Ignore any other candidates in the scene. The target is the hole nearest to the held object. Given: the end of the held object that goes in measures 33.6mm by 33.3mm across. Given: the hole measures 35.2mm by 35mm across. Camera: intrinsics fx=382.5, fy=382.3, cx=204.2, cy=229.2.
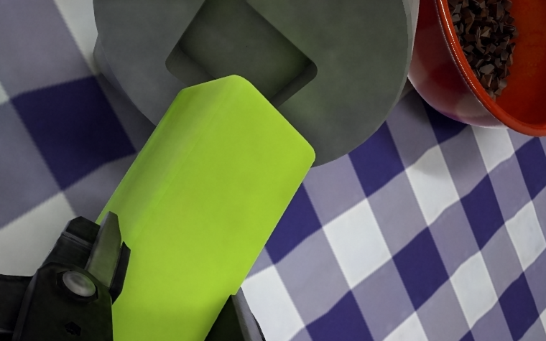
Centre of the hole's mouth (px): [235, 68]
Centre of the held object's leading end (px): [248, 117]
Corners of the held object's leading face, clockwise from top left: [182, 85], [242, 67], [322, 152], [253, 150]
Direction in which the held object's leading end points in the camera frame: [0.52, -0.85, 0.09]
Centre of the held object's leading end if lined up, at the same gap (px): [221, 97]
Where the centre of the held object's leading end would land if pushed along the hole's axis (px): [260, 88]
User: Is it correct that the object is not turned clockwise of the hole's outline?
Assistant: No
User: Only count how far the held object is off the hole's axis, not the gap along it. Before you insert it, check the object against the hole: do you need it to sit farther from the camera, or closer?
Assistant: Closer
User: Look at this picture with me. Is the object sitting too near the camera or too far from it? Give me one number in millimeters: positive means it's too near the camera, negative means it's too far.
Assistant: -2.5 mm
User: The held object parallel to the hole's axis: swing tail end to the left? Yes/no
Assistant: No
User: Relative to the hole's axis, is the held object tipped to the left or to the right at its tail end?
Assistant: Left
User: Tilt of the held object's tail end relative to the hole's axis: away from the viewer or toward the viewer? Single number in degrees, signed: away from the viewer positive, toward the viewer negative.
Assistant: 23
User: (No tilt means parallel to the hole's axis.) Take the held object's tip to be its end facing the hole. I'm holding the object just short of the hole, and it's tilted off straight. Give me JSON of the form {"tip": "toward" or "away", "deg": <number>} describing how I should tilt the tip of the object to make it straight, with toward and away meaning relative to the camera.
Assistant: {"tip": "away", "deg": 23}
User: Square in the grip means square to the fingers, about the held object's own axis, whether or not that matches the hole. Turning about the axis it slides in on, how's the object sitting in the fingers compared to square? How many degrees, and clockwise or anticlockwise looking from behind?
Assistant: 13 degrees clockwise
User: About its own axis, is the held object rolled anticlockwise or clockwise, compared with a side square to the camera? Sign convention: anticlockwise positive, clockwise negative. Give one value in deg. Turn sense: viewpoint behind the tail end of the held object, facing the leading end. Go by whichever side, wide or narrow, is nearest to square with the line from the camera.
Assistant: -27
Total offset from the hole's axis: 9.5 mm
